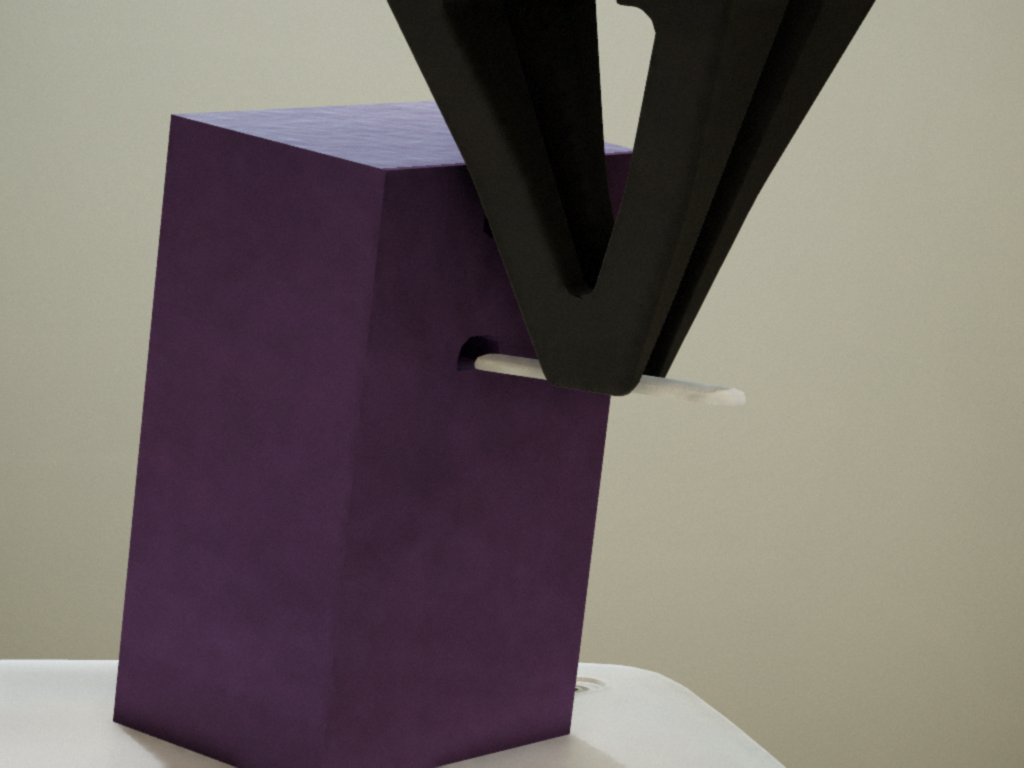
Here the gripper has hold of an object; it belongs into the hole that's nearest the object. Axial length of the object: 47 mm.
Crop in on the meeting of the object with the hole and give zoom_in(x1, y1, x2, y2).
zoom_in(400, 270, 560, 430)
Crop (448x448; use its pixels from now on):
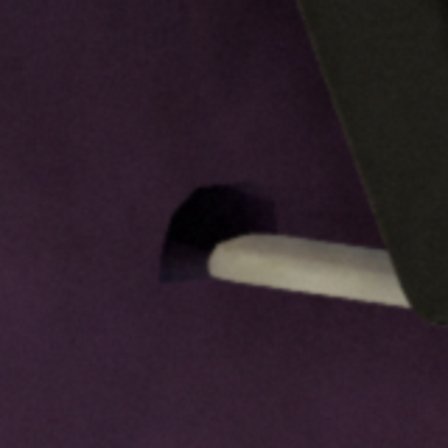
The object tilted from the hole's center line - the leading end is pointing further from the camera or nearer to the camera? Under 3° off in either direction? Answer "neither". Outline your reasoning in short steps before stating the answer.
If it were straight, the object would be seen about 51° from end-on
It's seen about 57° from end-on
Its back end leans 57 - 51 = 6° further from the camera, so its leading end points nearer to the camera
=> nearer
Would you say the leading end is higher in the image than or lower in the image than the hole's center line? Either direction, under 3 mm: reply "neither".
neither
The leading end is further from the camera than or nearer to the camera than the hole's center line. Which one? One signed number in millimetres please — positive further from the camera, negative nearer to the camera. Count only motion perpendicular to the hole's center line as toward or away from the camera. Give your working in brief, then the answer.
Leading end at (218, 250), hole at (220, 230)
Gap along the axis ≈ 3.8 mm
Pushed straight in, it lands at (167, 235)
Its miss has a component of 50.0 px nearer to the camera
Scale that way ≈ 11.54 px/mm
Offset = 50.0 / 11.54 = 4.3 mm
=> -4.3
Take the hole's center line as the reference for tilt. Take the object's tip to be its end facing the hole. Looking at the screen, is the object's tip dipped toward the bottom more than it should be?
Yes
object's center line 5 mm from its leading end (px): (294, 261)
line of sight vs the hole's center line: 51°
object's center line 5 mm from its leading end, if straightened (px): (287, 270)
